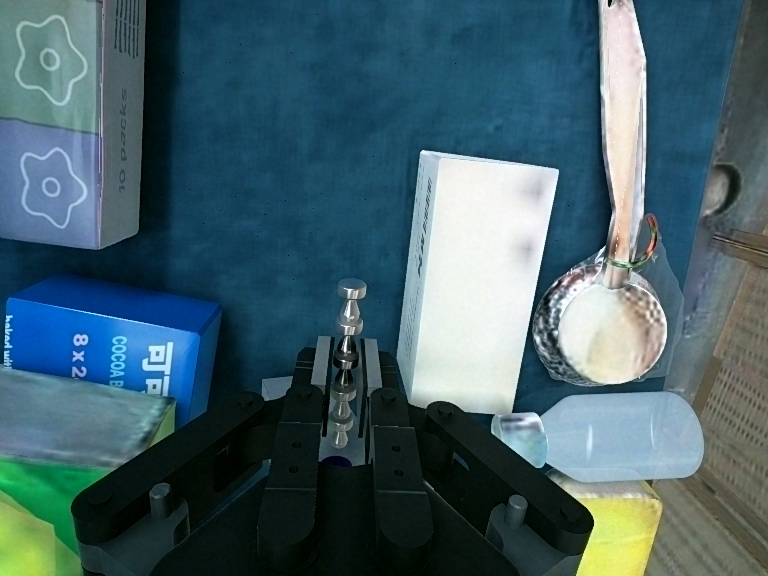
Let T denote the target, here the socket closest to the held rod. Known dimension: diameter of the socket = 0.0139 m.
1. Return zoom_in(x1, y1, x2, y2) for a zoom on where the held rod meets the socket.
zoom_in(250, 330, 450, 530)
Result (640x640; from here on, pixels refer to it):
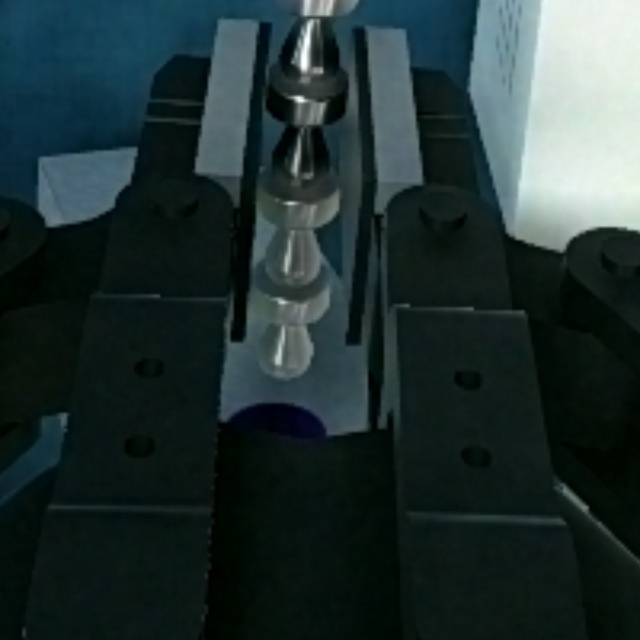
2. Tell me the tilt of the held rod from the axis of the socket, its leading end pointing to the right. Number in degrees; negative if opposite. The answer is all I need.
-1
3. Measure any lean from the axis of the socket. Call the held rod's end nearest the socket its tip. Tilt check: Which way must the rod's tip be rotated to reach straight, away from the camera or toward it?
The tip must be rotated 8° toward the camera.
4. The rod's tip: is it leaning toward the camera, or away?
away
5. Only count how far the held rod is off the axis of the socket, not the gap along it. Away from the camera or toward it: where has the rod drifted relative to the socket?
Toward it
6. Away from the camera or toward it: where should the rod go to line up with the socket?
Away from it
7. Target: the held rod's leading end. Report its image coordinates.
(283, 365)
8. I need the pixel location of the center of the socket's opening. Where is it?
(274, 433)
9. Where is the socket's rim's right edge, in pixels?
(322, 435)
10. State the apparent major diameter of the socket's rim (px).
97 px
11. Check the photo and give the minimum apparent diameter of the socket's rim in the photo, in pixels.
60 px
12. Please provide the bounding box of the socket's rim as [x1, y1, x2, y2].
[226, 404, 322, 464]
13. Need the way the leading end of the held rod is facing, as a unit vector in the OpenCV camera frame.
[-0.10, 0.91, 0.40]
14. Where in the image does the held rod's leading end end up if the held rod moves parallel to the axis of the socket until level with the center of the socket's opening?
(277, 449)
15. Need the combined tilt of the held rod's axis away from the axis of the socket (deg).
8 degrees
